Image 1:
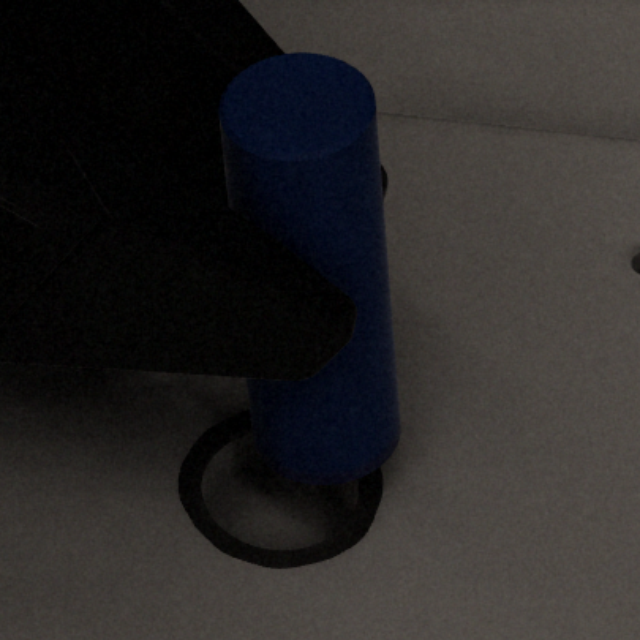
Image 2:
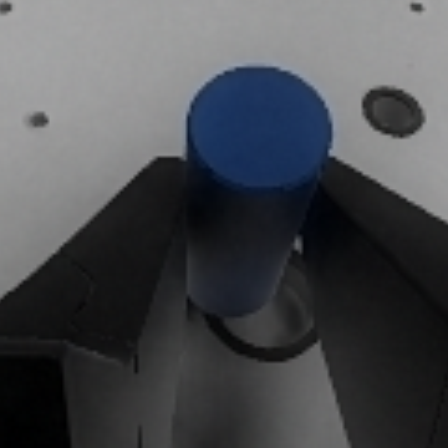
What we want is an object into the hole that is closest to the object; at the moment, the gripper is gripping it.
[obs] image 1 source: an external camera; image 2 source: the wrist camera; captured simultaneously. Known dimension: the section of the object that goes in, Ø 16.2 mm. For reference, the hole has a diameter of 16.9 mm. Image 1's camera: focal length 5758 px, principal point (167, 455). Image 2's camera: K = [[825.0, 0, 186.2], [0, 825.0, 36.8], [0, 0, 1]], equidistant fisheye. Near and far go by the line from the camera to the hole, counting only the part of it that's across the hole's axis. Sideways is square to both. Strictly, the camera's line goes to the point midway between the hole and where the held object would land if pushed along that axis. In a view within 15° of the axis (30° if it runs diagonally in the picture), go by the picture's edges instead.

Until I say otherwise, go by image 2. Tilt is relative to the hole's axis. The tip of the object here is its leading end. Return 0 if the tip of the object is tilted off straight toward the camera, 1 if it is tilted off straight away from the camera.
1
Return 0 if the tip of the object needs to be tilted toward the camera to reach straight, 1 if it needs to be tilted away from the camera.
0
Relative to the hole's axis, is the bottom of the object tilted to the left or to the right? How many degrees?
Right, 1.4°
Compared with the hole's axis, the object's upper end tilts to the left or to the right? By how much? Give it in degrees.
Left, 1.4°
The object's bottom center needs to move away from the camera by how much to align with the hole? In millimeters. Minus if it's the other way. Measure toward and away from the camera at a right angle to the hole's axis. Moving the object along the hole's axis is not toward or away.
-1
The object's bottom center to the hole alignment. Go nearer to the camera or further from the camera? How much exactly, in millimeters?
Nearer, 1 mm
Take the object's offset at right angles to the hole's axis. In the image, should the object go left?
No
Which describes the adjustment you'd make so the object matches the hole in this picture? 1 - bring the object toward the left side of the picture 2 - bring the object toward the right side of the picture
2
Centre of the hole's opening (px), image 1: (279, 486)
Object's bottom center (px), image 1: (327, 434)
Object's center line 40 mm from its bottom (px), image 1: (302, 168)
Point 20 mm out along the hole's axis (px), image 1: (289, 372)
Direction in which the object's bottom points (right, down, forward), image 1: [0.08, 0.69, 0.72]
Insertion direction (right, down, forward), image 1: [-0.04, 0.61, 0.79]
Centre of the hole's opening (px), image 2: (267, 299)
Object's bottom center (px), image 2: (230, 271)
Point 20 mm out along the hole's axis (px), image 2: (291, 241)
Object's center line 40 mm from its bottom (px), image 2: (251, 163)
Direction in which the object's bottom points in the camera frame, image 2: [-0.02, 0.57, 0.82]
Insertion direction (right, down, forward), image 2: [-0.10, 0.68, 0.73]
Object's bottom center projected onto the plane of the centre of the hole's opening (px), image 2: (228, 278)
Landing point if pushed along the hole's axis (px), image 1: (325, 448)
